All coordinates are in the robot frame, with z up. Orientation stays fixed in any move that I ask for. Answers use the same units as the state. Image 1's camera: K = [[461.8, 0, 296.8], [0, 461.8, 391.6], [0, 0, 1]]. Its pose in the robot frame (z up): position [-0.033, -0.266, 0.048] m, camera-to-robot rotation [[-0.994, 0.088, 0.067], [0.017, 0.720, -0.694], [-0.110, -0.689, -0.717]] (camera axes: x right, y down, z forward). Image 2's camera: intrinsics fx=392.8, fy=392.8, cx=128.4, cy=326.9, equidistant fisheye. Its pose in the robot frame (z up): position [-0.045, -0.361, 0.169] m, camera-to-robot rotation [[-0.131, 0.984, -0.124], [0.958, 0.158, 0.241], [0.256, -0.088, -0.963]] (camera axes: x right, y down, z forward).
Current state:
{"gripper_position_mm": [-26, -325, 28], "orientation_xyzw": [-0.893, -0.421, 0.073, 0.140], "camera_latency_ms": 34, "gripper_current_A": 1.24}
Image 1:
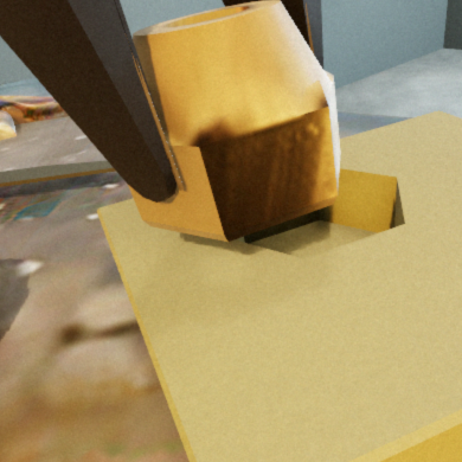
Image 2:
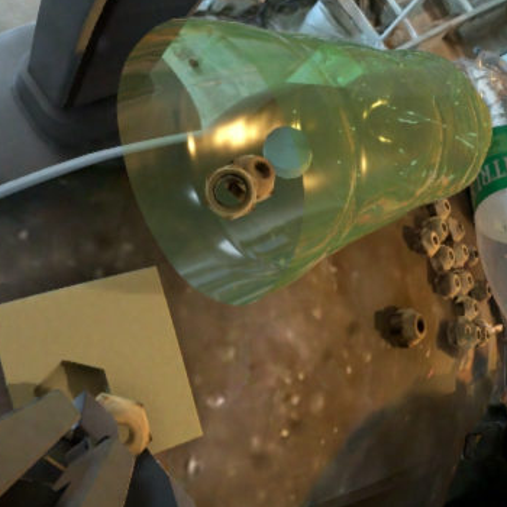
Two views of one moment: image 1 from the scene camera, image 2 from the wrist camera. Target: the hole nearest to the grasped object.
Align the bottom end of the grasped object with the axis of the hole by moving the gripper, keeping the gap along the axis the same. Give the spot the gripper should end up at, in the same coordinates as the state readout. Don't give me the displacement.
[-34, -339, 28]
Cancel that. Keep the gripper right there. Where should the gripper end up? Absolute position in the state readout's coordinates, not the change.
[-26, -325, 28]
